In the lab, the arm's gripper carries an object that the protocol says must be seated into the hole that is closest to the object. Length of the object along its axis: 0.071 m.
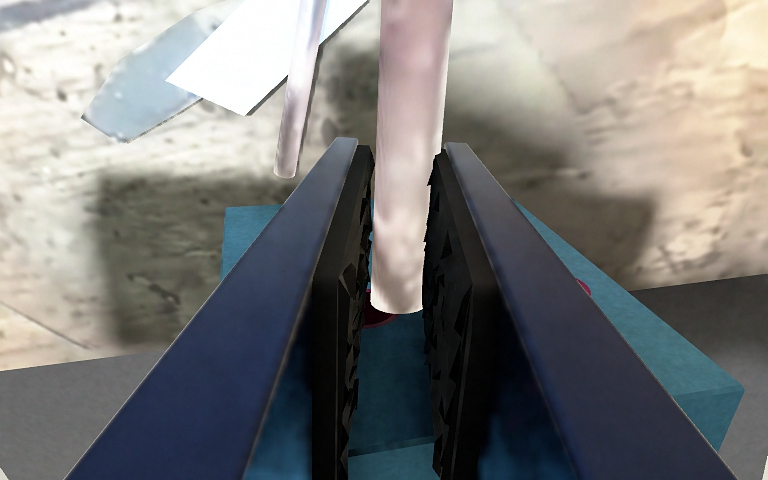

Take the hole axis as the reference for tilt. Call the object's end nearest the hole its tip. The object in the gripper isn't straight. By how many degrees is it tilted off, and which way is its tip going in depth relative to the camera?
4°, tip toward the camera
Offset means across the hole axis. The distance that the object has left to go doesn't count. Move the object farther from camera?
Yes
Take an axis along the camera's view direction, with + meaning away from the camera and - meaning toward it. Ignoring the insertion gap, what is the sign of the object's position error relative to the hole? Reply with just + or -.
-
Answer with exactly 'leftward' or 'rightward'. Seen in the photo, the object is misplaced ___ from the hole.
rightward
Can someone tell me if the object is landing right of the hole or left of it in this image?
It's landing right of it.
